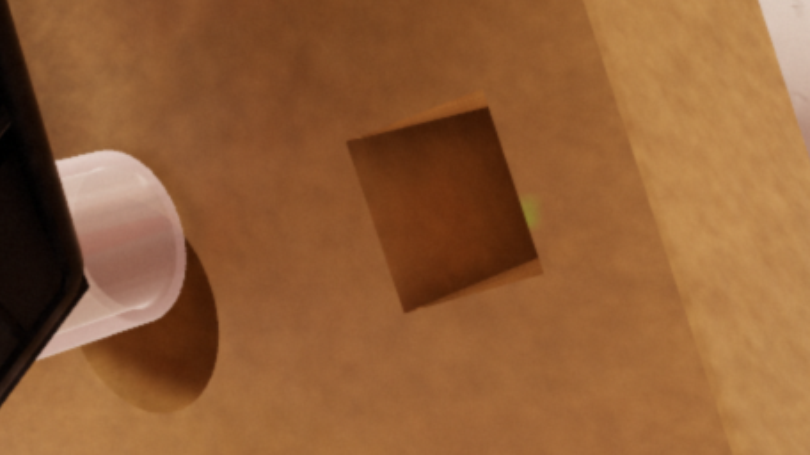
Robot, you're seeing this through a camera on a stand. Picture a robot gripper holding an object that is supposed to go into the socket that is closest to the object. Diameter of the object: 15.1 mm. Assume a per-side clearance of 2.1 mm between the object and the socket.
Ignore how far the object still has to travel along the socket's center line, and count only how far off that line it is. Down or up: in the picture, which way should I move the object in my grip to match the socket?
down
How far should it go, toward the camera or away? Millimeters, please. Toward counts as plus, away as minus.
-2 mm
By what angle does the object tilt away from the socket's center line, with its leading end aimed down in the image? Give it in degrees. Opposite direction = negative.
0
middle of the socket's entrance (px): [138, 307]
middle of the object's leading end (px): [123, 237]
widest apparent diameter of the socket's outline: 223 px
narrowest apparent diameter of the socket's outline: 144 px
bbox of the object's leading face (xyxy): [64, 150, 186, 322]
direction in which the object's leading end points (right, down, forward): [0.53, -0.22, 0.82]
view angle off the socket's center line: 52°
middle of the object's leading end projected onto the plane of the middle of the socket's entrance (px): [132, 234]
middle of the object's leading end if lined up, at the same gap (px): [129, 310]
